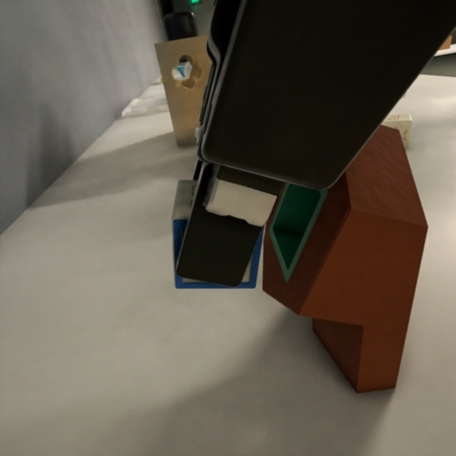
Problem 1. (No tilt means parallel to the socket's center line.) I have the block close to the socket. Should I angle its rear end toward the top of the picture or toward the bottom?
Top

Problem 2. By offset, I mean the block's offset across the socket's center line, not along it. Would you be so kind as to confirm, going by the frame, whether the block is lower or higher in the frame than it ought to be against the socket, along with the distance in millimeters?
Lower, 10 mm

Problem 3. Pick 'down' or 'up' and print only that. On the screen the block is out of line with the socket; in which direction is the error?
down

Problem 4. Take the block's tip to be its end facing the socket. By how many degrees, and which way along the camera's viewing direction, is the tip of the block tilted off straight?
4.4° toward the camera

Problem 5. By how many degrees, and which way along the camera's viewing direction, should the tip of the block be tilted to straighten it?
4.4° away from the camera

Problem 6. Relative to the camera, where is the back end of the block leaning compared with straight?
Away from the camera

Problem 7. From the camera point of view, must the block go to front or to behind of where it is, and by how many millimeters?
To front, 3 mm
